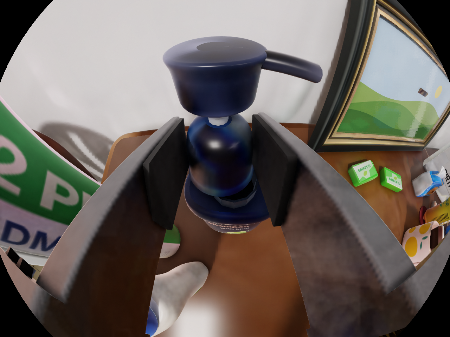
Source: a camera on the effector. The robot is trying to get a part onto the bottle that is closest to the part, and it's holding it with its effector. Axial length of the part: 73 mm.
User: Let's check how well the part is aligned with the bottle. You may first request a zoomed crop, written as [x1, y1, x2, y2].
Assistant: [130, 20, 370, 260]
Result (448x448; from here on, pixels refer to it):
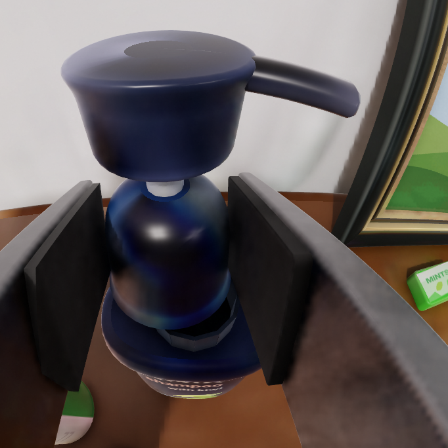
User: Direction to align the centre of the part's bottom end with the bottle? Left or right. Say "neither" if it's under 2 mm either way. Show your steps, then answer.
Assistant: Leading end at [169, 272], bottle at [194, 294]
Gap along the axis ≈ 2.9 mm
Pushed straight on, it lands at [170, 276]
Its miss has a component of 23.0 px left
Scale that way ≈ 2.92 px/mm
Offset = 23.0 / 2.92 = 7.9 mm
So: Right
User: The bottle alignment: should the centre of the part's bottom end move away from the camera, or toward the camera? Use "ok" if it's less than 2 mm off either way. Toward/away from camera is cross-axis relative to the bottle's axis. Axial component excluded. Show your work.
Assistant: Leading end at [169, 272], bottle at [194, 294]
Gap along the axis ≈ 2.9 mm
Pushed straight on, it lands at [170, 276]
Its miss has a component of 19.2 px away from the camera
Scale that way ≈ 2.65 px/mm
Offset = 19.2 / 2.65 = 7.2 mm
So: Toward
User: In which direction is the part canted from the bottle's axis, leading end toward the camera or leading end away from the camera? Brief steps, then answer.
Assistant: If it were straight, the part would be seen about 27° from end-on
It's seen about 32° from end-on
Its rear end leans 32 - 27 = 5° away from the camera, so its leading end points toward the camera
So: Toward
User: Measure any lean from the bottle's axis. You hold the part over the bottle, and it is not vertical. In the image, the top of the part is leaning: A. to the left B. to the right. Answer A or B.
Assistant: B
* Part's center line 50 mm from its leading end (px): [163, 148]
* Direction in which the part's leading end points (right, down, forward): [0.01, 0.52, 0.85]
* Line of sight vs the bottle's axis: 23°
